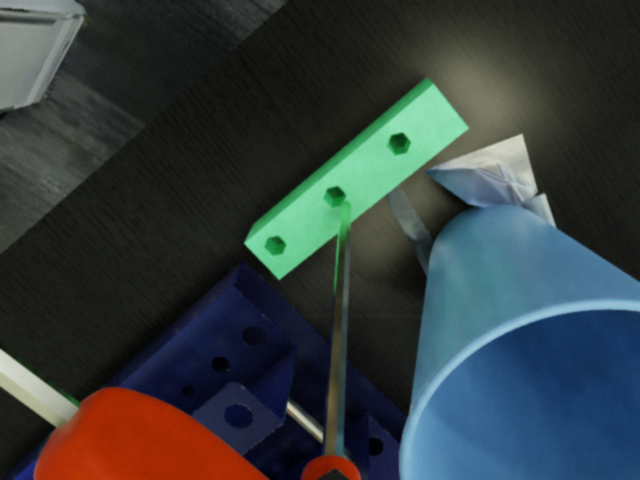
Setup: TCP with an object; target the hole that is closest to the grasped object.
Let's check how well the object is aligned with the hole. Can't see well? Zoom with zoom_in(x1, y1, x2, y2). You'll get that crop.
zoom_in(280, 150, 380, 250)
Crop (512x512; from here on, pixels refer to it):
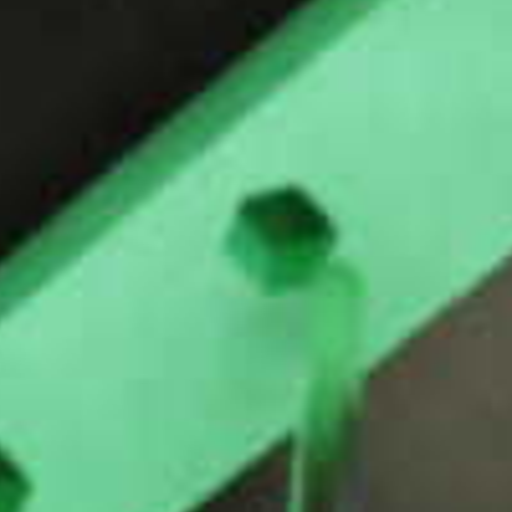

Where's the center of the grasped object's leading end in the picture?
x=337, y=280

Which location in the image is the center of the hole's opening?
x=280, y=239

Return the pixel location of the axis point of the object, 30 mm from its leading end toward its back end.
x=313, y=443

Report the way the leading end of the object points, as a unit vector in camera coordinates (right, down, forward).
[0.09, -0.42, 0.90]

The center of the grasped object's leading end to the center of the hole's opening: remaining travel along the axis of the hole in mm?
3 mm

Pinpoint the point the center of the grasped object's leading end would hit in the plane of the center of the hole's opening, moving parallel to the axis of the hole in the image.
x=338, y=268

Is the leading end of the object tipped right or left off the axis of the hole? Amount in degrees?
right, 1 deg

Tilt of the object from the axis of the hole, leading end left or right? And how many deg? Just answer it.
right, 1 deg

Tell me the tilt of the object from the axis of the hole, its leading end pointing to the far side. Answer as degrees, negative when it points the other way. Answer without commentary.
-5

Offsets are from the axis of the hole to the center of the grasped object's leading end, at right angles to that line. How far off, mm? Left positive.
-5 mm

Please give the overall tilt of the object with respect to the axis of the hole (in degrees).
5 deg
